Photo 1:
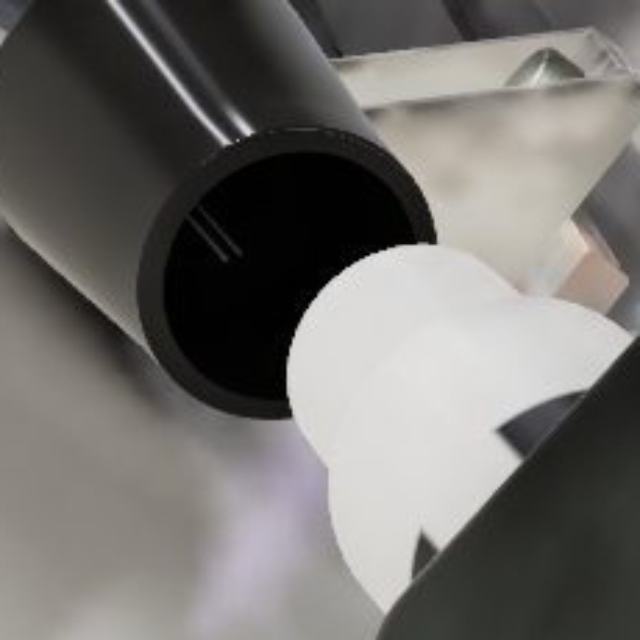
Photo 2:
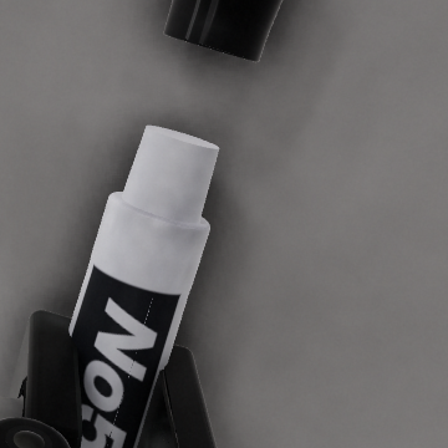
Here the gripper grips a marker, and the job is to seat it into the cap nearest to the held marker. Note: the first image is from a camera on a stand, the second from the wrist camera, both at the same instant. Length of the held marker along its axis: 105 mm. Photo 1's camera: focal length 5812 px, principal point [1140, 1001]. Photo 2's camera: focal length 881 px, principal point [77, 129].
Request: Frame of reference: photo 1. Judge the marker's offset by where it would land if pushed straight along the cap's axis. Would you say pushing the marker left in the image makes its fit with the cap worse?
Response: No
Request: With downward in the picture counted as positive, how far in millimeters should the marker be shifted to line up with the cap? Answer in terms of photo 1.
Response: +1 mm
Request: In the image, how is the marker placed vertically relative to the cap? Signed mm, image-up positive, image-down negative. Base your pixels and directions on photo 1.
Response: +1 mm
